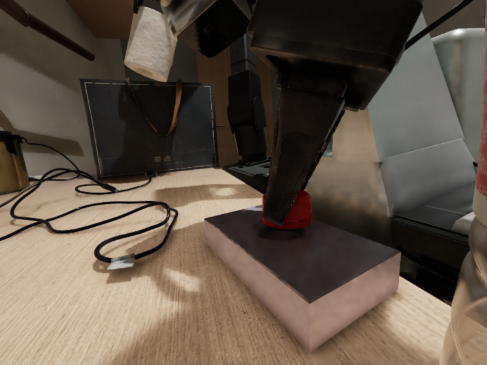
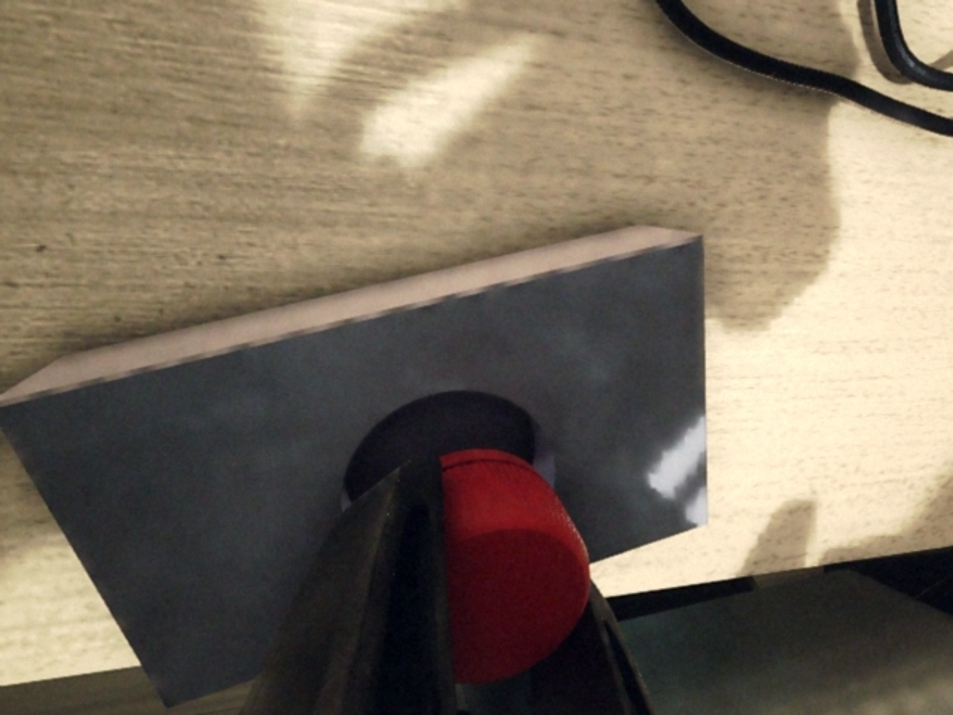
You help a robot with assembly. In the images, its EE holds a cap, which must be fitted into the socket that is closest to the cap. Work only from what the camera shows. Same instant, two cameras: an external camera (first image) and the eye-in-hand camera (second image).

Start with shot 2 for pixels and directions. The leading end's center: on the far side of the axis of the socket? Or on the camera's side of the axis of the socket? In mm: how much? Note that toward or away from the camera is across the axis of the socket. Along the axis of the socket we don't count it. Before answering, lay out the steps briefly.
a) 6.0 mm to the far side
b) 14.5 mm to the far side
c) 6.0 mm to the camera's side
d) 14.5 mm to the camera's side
Shot 2: leading end at x=468, y=531, socket at x=453, y=491
Shot 1: leading end at x=286, y=219, socket at x=280, y=227
Let g be the gap along the axis, d the offset away from shot 2's camera, and s the offset to the right in shot 2
s ≈ 0.1 mm
In shot 2 it looks 7.0 mm out along the axis: 0.58 g + 0.82 d = 7.0
In shot 1 it looks 4.9 mm out along the axis: 0.92 g + 0.27 d + 0.28 s = 4.9
Solving: g = 3.5 mm, d = 6.0 mm
So: a
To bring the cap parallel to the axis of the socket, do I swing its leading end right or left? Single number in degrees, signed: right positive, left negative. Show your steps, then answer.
Leading end at x=468, y=531
10 mm back along its center line: x=483, y=573
If it were straight, that would be at x=483, y=573
The difference has a component of 0.2 px right
At about 6.8 px/mm, that's 0.2 / 6.8 = 0.0 mm
Its rear end leans asin(0.0 / 10) = 0° that way
So: 0
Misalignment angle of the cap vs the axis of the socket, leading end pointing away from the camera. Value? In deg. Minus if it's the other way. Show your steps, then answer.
Leading end at x=468, y=531
10 mm back along its center line: x=483, y=573
If it were straight, that would be at x=483, y=573
The difference has a component of 0.0 px towards the camera
At about 5.22 px/mm, that's 0.0 / 5.22 = 0.0 mm
Its rear end leans asin(0.0 / 10) = 0° that way
So: 0
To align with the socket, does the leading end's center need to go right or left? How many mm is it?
Left, 0.1 mm
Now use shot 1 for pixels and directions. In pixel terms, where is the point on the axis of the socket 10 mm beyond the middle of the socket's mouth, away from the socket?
x=279, y=212
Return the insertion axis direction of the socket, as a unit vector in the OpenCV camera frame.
[0.06, 0.98, 0.19]
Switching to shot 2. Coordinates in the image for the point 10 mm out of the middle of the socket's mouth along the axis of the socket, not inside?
x=466, y=528
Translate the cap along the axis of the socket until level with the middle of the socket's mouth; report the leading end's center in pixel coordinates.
x=464, y=518
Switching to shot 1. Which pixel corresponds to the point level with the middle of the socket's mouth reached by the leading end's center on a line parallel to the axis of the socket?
x=287, y=224
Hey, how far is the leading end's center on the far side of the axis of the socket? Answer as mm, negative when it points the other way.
4.4
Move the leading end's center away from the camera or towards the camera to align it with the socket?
Towards
